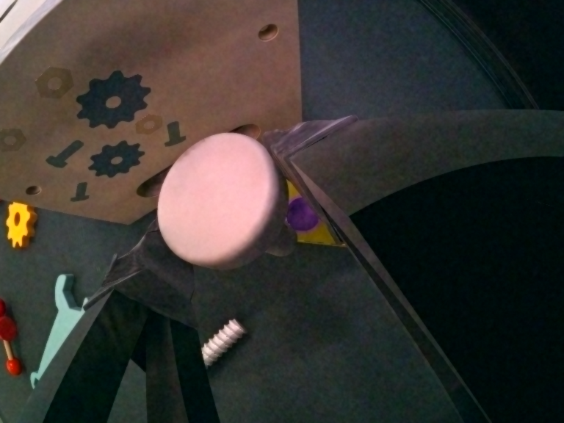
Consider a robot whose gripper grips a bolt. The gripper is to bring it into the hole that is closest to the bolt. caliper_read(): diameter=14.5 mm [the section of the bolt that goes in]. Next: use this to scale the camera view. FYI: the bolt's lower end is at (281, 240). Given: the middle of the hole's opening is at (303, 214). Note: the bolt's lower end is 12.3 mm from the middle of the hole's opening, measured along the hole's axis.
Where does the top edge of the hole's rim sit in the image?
(302, 197)
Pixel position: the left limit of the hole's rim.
(286, 214)
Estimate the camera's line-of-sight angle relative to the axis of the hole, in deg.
8 degrees
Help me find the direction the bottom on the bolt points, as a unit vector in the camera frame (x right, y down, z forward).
[0.31, 0.30, 0.90]
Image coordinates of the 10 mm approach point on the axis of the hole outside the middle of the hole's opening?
(303, 210)
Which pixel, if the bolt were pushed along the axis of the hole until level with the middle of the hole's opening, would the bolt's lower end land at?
(284, 241)
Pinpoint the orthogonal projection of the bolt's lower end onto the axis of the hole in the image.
(303, 210)
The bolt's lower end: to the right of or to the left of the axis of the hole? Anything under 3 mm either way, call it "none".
Left
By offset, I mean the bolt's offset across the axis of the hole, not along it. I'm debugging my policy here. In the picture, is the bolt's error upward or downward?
Downward
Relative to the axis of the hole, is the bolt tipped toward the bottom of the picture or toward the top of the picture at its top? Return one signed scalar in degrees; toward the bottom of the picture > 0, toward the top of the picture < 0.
-10
